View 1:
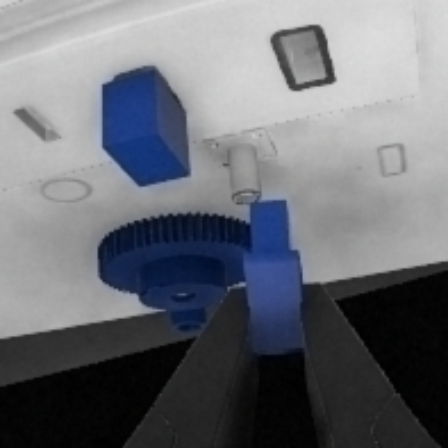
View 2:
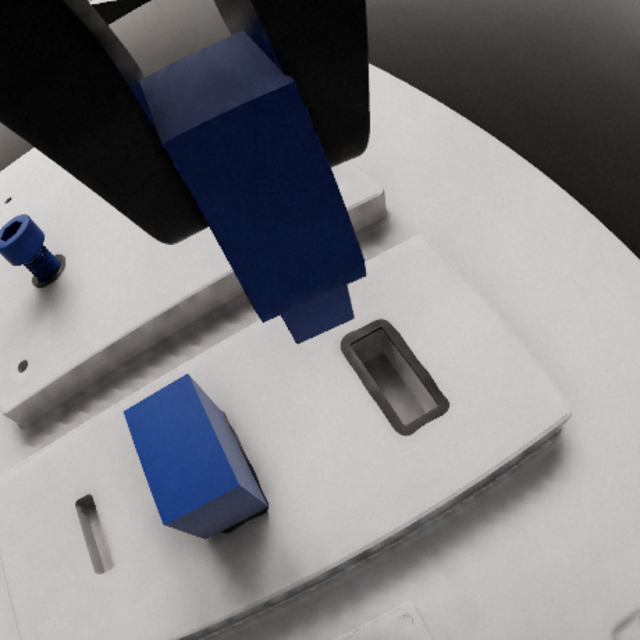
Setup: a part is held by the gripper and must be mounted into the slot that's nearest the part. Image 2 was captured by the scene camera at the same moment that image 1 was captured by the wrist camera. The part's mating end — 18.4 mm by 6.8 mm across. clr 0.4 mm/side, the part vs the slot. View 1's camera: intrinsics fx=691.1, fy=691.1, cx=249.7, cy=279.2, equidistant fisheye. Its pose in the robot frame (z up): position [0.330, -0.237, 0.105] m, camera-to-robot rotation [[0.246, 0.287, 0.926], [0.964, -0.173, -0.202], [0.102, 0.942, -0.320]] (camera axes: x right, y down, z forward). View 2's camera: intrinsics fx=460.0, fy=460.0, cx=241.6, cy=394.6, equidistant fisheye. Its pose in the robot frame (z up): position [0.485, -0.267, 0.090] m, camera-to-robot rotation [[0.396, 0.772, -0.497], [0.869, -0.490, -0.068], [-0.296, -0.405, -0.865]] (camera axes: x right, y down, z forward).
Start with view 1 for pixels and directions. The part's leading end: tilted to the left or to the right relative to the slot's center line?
right

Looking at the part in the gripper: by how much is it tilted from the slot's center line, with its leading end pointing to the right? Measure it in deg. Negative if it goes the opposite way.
4

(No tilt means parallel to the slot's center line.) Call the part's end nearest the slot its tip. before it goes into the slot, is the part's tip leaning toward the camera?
yes

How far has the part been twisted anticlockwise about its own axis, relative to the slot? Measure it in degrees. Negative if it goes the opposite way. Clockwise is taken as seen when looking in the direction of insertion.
-8

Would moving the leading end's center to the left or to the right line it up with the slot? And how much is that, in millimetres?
right, 11.5 mm
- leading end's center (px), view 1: (271, 214)
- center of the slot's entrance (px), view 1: (305, 59)
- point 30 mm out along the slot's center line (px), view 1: (326, 181)
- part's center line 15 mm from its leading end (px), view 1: (276, 291)
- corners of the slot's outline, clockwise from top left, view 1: (278, 37), (314, 29), (328, 80), (296, 86)
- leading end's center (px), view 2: (293, 265)
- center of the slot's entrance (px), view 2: (393, 373)
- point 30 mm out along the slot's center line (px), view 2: (389, 266)
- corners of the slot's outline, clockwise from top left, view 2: (348, 344), (381, 325), (439, 405), (404, 426)
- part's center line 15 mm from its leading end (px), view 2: (255, 179)
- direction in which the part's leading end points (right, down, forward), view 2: [0.31, 0.27, 0.91]
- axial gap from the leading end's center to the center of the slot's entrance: 35.9 mm
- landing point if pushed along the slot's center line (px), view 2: (333, 394)
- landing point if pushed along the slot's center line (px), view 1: (252, 65)
